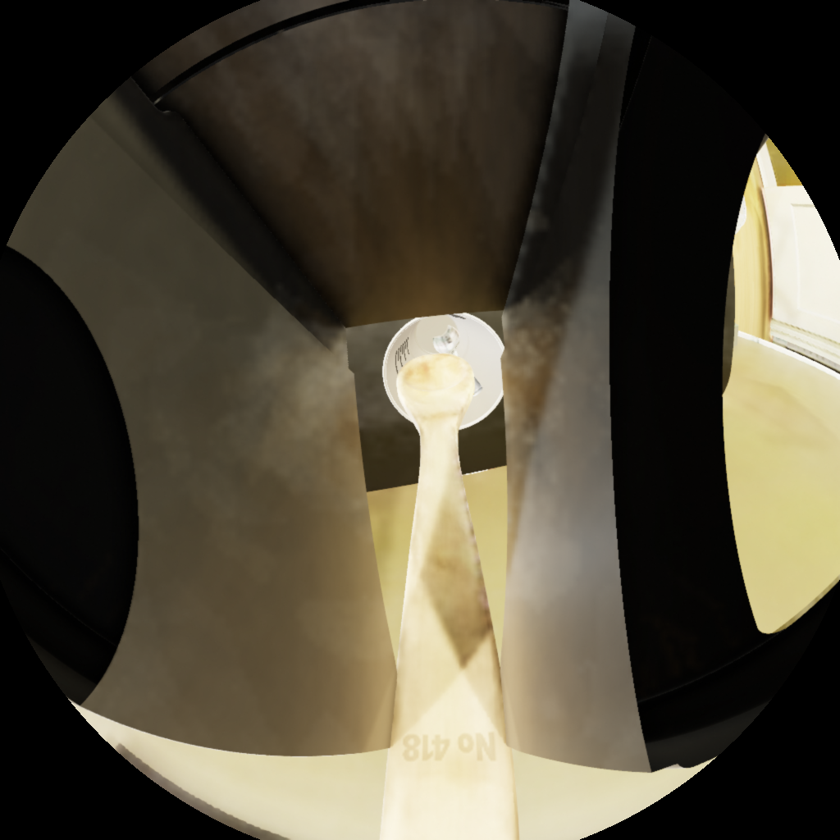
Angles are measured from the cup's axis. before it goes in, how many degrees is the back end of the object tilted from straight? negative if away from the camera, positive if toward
-1.7°
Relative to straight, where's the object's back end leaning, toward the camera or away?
It's leaning away from the camera.
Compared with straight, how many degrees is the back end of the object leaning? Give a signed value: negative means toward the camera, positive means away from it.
+1.7°
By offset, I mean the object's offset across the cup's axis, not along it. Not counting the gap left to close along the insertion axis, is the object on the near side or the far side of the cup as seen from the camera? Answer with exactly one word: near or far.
near
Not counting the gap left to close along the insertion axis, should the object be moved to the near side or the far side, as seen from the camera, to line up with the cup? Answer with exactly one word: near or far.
far
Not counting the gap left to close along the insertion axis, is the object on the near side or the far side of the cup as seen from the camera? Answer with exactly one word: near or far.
near
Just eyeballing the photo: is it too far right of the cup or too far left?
It's too far left.
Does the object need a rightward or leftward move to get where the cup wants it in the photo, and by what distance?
Rightward, 7.3 mm
